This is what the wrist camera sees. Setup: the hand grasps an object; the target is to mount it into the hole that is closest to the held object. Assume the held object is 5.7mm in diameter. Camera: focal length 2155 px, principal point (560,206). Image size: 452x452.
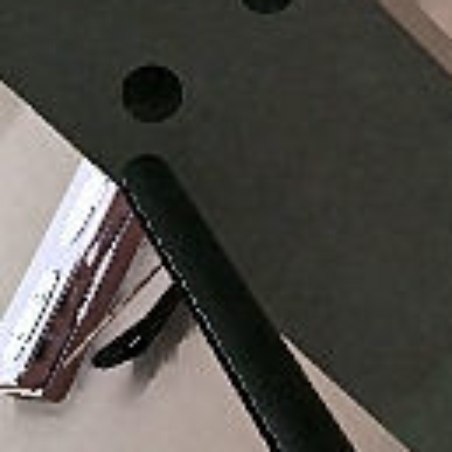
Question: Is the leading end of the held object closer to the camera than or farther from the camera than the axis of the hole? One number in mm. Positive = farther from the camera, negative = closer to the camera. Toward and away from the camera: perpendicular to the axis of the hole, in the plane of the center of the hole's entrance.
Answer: 1.4
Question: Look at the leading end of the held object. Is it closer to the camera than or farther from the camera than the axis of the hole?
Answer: farther
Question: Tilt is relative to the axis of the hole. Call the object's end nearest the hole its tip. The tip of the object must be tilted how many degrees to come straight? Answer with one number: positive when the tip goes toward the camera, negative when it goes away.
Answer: -3°
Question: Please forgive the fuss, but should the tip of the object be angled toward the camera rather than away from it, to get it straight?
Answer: No
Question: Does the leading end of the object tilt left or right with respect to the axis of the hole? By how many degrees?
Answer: left, 10°
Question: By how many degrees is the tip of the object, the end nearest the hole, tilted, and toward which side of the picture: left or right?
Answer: 10° to the left
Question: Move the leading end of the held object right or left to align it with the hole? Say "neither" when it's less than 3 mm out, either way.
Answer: neither
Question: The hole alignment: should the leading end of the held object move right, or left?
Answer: right
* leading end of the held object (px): (146,180)
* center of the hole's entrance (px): (152,94)
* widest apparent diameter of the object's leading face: 56 px
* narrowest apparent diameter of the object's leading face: 50 px
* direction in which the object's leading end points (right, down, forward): [-0.38, -0.36, 0.86]
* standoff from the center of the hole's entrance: 26.3 mm
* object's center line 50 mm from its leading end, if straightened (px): (161,375)
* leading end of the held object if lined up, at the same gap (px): (159,166)
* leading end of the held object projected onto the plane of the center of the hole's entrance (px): (140,106)
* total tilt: 11°
